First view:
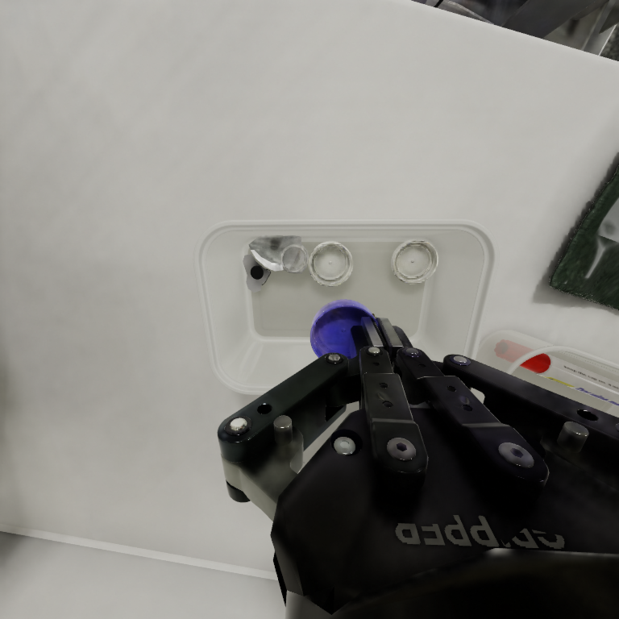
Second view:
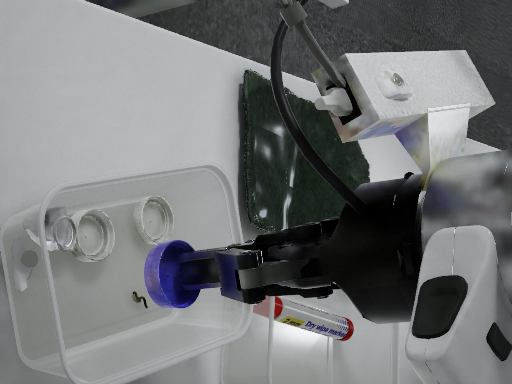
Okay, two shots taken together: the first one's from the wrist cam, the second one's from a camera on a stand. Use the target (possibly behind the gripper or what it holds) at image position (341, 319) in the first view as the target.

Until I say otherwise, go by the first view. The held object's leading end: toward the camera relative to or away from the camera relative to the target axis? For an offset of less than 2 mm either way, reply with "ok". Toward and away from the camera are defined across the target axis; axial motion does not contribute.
away
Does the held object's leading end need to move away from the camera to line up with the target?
no
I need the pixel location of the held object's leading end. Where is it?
(343, 329)
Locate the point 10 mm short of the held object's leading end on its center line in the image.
(344, 337)
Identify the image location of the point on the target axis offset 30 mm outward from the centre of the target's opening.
(345, 342)
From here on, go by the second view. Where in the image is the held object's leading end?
(166, 275)
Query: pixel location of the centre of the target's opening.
(158, 267)
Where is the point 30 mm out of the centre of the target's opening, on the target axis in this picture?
(197, 263)
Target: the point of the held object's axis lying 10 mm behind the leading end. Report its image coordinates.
(179, 274)
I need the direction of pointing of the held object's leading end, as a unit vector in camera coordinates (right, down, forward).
[-0.80, 0.12, 0.59]
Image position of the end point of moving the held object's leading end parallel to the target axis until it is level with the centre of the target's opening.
(161, 275)
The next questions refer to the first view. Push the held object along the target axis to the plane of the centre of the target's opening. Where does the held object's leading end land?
(343, 327)
